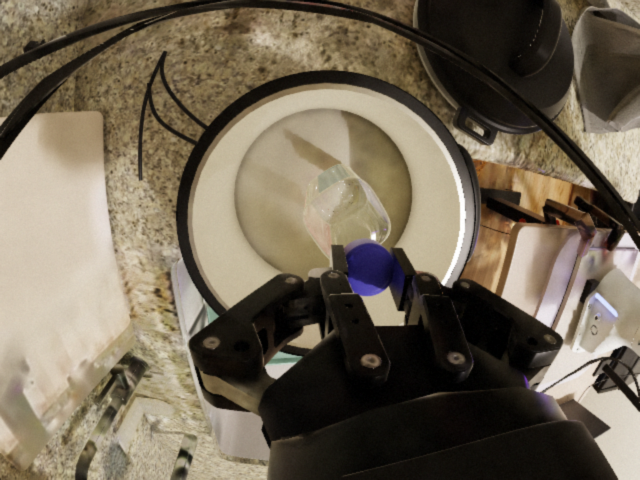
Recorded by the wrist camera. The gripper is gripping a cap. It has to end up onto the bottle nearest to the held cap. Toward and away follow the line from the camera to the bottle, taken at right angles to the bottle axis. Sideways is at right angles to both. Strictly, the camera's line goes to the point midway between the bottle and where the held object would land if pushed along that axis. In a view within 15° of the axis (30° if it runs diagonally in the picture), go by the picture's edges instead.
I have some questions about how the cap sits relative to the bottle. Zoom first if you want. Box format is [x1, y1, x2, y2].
[320, 200, 420, 300]
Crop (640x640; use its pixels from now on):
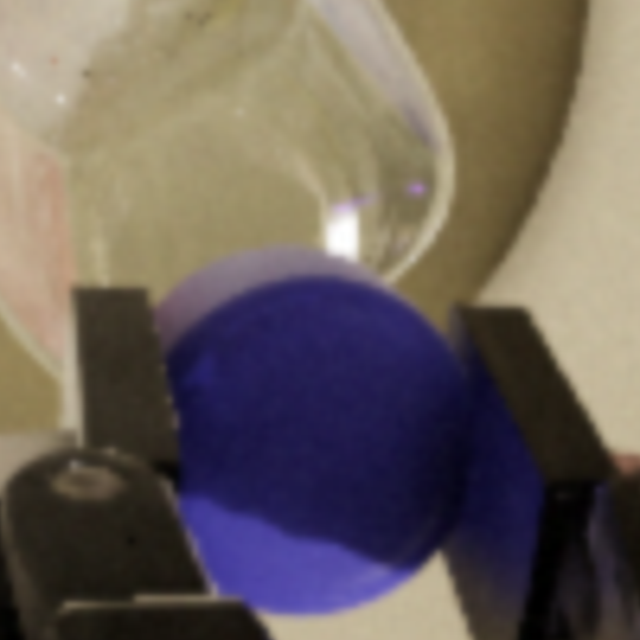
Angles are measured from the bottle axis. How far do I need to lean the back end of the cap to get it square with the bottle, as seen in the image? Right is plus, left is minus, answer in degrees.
-4°
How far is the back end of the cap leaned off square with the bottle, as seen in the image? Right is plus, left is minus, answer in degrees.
4°
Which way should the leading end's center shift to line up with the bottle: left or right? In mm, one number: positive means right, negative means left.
-1
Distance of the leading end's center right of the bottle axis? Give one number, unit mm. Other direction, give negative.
1
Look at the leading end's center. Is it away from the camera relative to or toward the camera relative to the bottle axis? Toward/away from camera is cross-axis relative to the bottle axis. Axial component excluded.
away
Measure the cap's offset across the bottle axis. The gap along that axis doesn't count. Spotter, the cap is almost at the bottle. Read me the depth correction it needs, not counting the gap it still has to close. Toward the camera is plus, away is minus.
+8 mm
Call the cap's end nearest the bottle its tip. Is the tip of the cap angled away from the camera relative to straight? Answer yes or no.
yes
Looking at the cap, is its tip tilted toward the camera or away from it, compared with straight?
away
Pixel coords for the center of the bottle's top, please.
[229, 285]
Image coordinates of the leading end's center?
[279, 407]
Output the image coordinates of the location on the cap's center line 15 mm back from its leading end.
[307, 446]
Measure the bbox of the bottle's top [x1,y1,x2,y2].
[102, 164, 354, 401]
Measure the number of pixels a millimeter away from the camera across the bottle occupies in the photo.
9.2
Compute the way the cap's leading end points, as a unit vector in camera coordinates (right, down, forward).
[-0.02, -0.15, 0.99]
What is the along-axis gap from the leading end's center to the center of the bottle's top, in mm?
14
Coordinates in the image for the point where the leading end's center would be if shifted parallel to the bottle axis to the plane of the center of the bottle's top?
[257, 347]
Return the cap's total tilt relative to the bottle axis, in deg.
12
